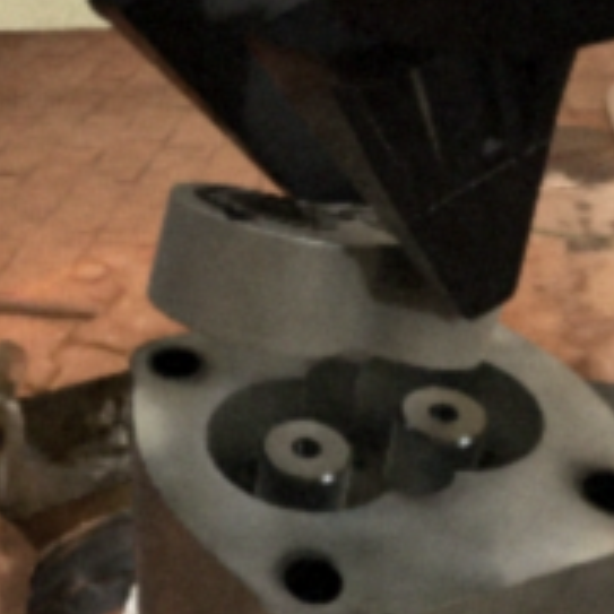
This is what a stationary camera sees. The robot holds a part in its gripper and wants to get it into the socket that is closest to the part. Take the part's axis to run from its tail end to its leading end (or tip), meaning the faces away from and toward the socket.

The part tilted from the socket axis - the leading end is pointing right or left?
Left
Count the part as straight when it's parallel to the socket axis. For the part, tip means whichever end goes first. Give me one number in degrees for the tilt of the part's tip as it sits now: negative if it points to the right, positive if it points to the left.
+8°
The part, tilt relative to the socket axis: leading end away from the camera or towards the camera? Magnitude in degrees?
Towards, 19 degrees
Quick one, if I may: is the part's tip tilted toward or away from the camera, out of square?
Toward
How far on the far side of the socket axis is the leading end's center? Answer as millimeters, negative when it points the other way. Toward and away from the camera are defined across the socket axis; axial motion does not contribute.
+2.6
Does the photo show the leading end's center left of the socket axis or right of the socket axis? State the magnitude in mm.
Left, 15.0 mm
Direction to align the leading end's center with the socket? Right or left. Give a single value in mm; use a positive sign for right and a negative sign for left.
+15.0
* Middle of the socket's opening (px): (374, 422)
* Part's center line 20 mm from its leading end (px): (346, 231)
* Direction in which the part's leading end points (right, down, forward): [-0.21, 0.90, 0.37]
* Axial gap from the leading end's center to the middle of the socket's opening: 21.1 mm
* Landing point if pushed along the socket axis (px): (306, 402)
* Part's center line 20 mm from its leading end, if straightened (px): (328, 239)
